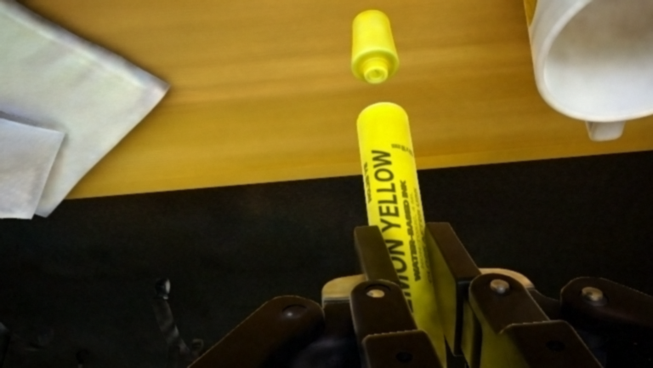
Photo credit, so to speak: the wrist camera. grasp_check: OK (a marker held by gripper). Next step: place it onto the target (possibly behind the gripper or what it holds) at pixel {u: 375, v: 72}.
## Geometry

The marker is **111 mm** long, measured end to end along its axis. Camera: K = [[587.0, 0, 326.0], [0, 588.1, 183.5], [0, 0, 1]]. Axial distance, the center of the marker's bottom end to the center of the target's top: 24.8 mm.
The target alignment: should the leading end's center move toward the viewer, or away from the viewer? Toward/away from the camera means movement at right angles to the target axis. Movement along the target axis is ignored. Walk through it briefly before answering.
Leading end at (381, 118), target at (375, 72)
Gap along the axis ≈ 24.8 mm
Pushed straight on, it lands at (376, 69)
Its miss has a component of 3.2 px toward the viewer
Scale that way ≈ 1.9 px/mm
Offset = 3.2 / 1.9 = 1.7 mm
Final answer: Away
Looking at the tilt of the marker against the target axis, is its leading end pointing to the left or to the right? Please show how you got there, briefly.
Leading end at (381, 118)
50 mm back along its center line: (399, 239)
If it were straight, that would be at (394, 240)
The difference has a component of 5.0 px to the right
At about 3.26 px/mm, that's 5.0 / 3.26 = 1.5 mm
Its tail end leans asin(1.5 / 50) = 2° that way, so its leading end points to the left
Final answer: Left
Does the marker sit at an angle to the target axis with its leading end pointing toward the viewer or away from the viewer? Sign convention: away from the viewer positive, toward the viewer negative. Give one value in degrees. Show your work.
If it were straight, the marker would be seen about 49° from end-on
It's seen about 48° from end-on
Its tail end leans 49 - 48 = 1° toward the viewer, so its leading end points away from the viewer
Final answer: +1
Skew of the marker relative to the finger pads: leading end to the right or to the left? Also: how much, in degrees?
Right, 1°
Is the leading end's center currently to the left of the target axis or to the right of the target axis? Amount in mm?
Right, 0.5 mm
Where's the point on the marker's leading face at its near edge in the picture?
(379, 101)
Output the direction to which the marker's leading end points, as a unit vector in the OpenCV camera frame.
[-0.05, -0.81, 0.58]
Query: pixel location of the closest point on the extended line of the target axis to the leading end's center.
(380, 121)
